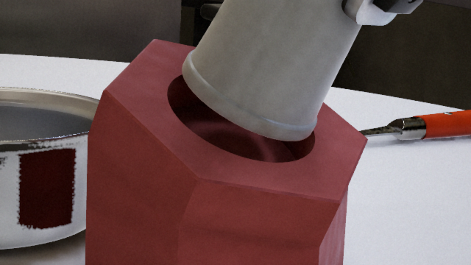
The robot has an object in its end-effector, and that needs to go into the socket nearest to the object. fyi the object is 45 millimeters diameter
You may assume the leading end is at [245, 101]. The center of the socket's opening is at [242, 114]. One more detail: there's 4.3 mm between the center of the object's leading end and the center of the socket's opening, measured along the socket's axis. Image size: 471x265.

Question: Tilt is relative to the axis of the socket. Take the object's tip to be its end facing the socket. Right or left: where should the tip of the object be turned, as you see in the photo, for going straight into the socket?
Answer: right
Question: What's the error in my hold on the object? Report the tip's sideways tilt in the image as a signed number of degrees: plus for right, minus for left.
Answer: -6°
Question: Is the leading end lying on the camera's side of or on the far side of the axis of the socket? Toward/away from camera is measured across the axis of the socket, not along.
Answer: far side
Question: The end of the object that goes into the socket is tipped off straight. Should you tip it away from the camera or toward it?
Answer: away
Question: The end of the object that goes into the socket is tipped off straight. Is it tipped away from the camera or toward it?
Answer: toward
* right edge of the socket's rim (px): [314, 144]
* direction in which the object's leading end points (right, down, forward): [-0.44, 0.81, 0.37]
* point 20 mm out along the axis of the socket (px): [264, 61]
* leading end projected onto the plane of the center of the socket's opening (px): [241, 112]
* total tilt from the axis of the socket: 9 deg
